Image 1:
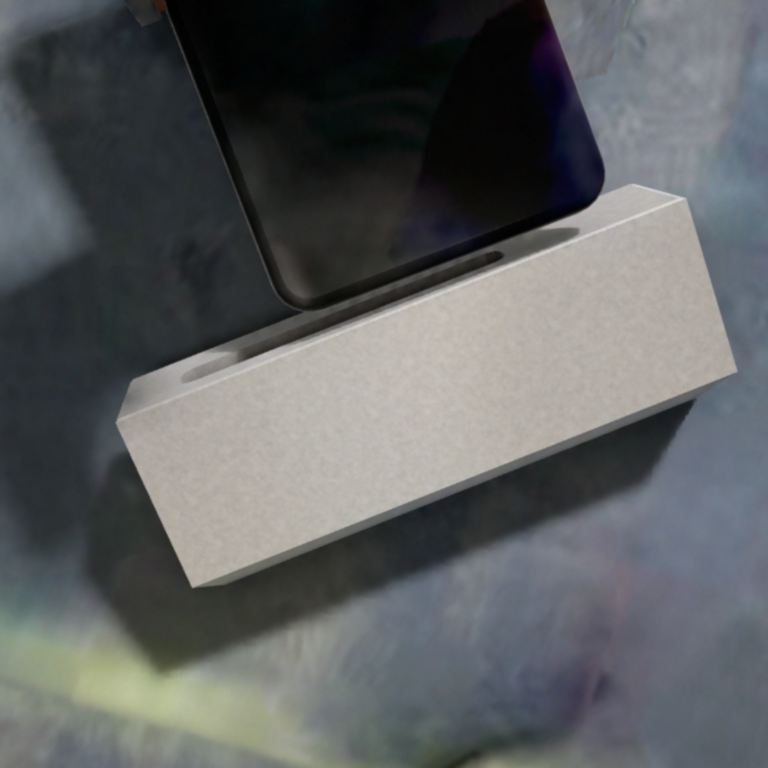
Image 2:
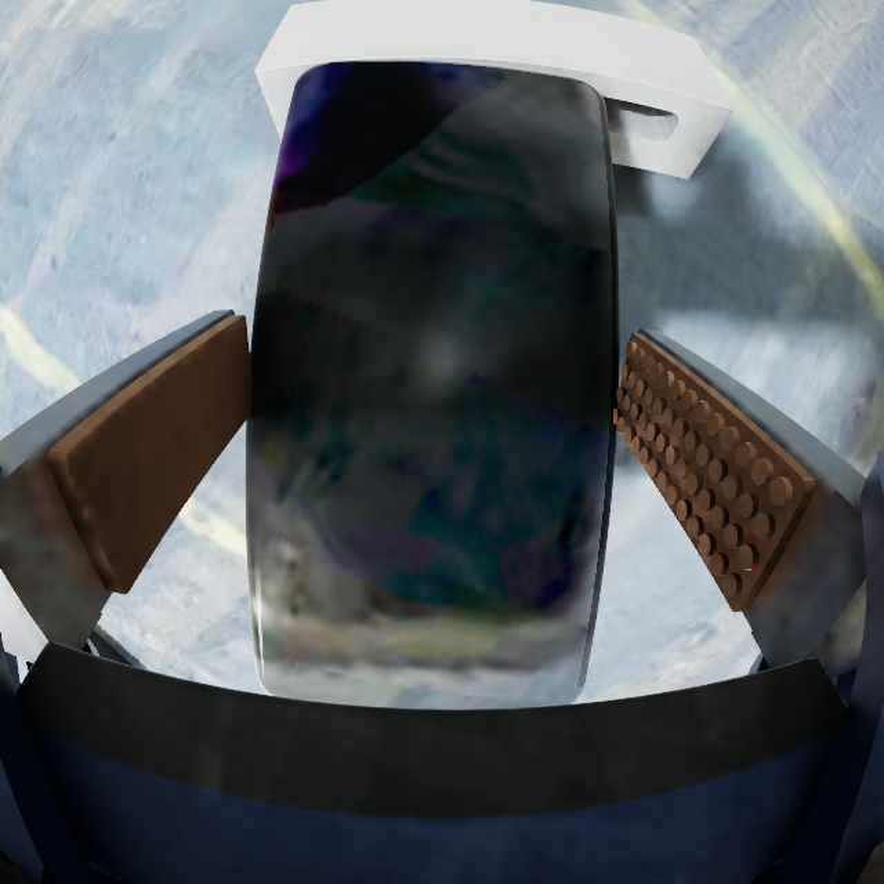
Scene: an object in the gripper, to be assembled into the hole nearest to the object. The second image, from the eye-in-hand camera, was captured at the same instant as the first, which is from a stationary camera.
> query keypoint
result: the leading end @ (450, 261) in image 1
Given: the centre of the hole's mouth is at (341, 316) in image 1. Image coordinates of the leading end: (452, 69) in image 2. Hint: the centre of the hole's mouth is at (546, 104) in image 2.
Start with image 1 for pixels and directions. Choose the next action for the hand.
Tilt the object's tail end 13° toward the camera, pivoting on its leading end. Turn it 2° counterclockwise, as seen from its tail end. Move the object 27.7 mm left and 12.6 mm away from the camera. Then guide it straight in.
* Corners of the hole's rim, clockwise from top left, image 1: (181, 372), (496, 248), (508, 257), (178, 386)
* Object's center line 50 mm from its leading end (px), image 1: (370, 47)
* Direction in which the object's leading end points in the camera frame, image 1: [0.35, 0.93, 0.06]
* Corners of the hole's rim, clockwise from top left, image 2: (401, 79), (682, 115), (666, 143), (404, 113)
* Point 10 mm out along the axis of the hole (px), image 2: (549, 125)
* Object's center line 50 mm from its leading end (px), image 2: (442, 235)
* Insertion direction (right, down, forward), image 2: [0.04, -0.98, 0.17]
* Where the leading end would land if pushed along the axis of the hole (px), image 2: (452, 58)
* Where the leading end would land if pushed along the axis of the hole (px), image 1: (459, 284)

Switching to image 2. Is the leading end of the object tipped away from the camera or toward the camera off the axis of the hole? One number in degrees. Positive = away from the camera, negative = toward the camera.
-12
